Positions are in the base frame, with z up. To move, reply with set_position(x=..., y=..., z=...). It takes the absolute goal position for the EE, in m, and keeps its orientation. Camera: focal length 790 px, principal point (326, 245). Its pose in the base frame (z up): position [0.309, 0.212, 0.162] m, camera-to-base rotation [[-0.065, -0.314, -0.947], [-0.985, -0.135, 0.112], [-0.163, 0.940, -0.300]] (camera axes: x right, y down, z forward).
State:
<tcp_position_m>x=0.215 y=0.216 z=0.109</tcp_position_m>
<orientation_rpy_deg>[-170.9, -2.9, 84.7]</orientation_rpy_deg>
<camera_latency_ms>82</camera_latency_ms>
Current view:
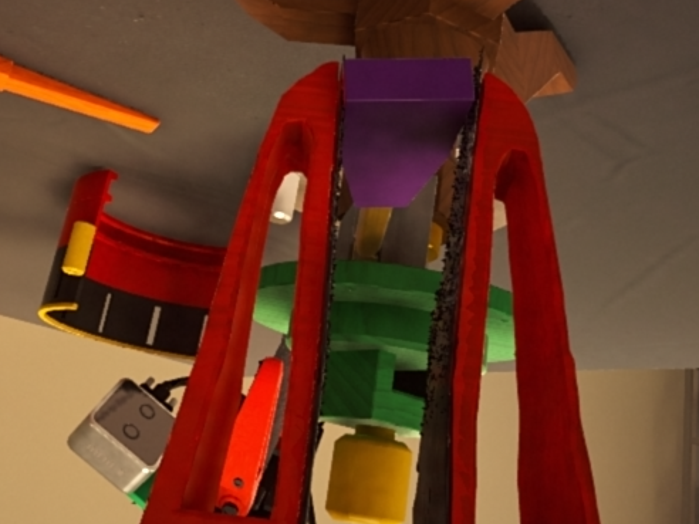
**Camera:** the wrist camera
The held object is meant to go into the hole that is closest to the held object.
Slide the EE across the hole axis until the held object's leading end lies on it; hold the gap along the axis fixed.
set_position(x=0.215, y=0.216, z=0.109)
